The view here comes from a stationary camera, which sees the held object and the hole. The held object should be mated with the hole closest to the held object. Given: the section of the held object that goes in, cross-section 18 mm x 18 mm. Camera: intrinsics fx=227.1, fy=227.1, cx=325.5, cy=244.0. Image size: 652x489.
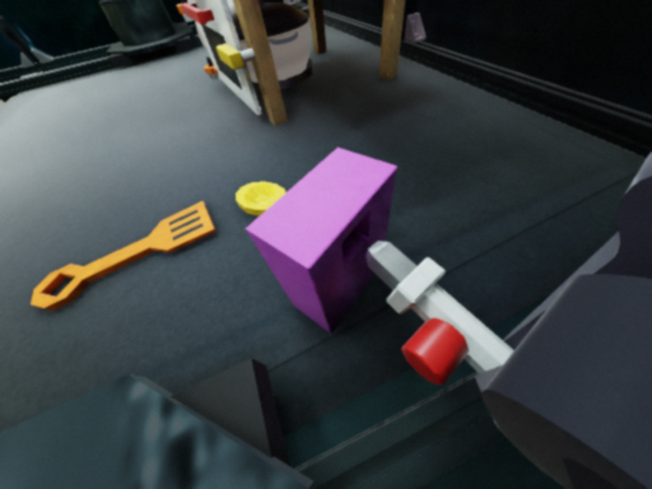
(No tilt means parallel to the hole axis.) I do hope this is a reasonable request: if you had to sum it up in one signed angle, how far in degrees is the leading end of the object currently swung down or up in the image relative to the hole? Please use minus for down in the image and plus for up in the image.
+15°
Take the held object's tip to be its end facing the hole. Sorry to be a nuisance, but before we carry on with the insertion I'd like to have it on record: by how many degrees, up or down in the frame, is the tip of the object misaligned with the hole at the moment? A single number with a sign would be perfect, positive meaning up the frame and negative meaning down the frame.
+15°
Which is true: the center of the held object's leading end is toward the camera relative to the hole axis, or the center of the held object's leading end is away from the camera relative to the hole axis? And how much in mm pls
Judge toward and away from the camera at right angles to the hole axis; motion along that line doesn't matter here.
away, 2.7 mm
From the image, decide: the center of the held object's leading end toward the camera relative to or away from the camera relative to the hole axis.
away
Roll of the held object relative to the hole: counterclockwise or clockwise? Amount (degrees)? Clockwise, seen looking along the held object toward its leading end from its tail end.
0 deg
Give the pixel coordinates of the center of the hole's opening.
(356, 240)
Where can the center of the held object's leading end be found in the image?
(371, 248)
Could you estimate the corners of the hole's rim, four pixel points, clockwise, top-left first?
(370, 208), (368, 238), (344, 270), (341, 243)
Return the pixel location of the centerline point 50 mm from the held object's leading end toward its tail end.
(481, 348)
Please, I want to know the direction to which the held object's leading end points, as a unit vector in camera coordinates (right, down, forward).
[-0.65, -0.66, 0.37]
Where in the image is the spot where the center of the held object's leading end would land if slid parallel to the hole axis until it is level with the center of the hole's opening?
(358, 241)
